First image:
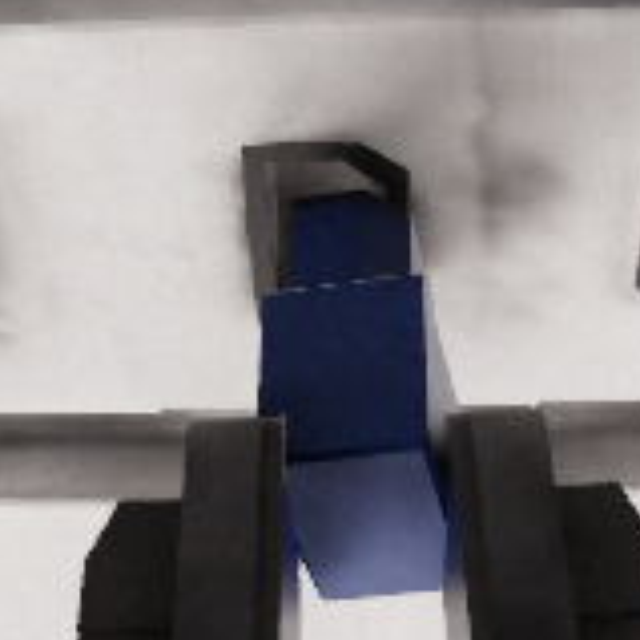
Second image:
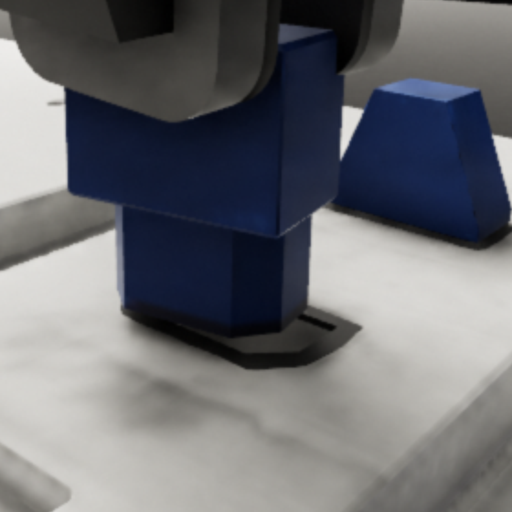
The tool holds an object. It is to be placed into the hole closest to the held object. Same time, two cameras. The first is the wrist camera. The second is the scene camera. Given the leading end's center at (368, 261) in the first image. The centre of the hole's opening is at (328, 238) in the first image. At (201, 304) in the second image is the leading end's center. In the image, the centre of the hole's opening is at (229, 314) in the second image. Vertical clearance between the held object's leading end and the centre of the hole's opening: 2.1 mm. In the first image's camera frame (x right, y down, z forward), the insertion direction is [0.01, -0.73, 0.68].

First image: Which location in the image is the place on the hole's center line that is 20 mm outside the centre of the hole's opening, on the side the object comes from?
(327, 438)
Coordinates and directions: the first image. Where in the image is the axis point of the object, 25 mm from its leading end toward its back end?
(370, 524)
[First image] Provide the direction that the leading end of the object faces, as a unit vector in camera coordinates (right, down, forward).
[0.02, -0.74, 0.67]
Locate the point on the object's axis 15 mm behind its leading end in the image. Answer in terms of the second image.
(203, 147)
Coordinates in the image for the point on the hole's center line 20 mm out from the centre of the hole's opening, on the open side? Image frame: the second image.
(234, 110)
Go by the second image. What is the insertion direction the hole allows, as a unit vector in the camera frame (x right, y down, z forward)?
[-0.03, 0.95, 0.30]
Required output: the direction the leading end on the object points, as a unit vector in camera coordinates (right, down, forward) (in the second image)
[-0.02, 0.96, 0.29]
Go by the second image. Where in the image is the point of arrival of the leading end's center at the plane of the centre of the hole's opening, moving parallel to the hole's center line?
(201, 324)
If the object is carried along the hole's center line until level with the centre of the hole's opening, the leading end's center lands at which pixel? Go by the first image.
(368, 242)
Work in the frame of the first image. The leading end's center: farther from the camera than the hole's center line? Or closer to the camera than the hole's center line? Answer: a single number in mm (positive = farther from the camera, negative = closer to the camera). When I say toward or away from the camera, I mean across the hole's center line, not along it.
+0.6
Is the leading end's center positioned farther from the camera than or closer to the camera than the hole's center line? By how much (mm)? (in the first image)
Farther, 0.6 mm
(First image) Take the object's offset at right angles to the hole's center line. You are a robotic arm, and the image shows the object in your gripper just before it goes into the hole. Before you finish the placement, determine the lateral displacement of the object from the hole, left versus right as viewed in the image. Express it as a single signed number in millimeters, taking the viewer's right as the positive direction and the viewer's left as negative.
+3.3 mm
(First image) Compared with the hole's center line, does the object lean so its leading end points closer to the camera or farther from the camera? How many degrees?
Closer, 1°
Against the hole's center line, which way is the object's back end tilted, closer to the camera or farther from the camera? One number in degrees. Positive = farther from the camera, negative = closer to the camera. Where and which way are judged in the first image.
+1
